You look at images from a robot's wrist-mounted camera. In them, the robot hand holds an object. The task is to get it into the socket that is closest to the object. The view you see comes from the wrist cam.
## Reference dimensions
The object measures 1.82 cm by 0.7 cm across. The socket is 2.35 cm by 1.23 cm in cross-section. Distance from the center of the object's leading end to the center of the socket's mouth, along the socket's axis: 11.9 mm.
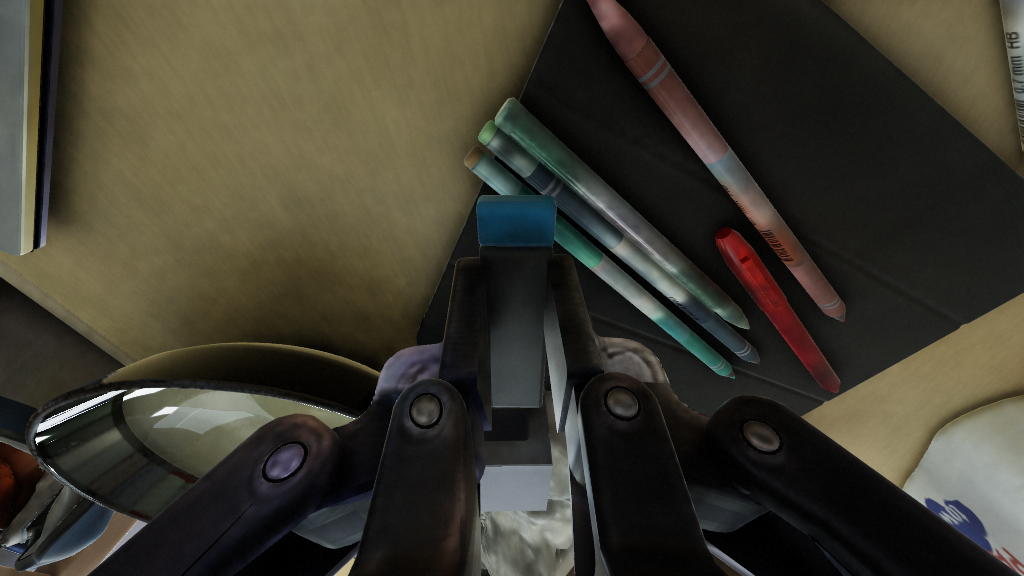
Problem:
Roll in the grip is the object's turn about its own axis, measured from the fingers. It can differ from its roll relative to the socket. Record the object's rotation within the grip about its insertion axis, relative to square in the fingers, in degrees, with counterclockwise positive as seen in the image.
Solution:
-2°
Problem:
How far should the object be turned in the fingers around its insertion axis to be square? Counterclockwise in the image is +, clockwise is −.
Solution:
2°
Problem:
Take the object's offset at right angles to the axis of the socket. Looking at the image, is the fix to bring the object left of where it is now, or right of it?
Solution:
The fix is to bring it left.
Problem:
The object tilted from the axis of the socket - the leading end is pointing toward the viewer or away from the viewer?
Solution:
Toward
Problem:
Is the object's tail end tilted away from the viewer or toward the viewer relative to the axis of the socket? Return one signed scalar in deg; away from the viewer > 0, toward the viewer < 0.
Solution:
4
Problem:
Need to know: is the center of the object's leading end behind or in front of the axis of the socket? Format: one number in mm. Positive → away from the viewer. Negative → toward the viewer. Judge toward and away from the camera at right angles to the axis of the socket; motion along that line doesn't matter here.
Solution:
1.6
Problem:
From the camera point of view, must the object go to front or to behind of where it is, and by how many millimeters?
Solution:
To front, 1.6 mm
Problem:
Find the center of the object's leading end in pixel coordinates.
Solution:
(515,400)
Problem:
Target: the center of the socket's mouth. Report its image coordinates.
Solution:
(497,424)
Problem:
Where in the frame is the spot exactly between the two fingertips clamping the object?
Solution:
(515,281)
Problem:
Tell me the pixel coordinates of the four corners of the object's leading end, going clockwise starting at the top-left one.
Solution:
(490,392), (541,392), (542,409), (488,409)
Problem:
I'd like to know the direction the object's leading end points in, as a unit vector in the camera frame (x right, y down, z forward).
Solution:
[0.00, 0.83, 0.56]
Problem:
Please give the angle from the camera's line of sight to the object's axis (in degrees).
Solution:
38°
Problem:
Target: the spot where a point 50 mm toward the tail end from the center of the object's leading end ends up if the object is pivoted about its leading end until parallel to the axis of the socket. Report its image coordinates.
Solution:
(515,286)
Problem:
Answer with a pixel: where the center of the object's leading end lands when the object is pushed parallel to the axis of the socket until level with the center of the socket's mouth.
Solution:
(515,419)
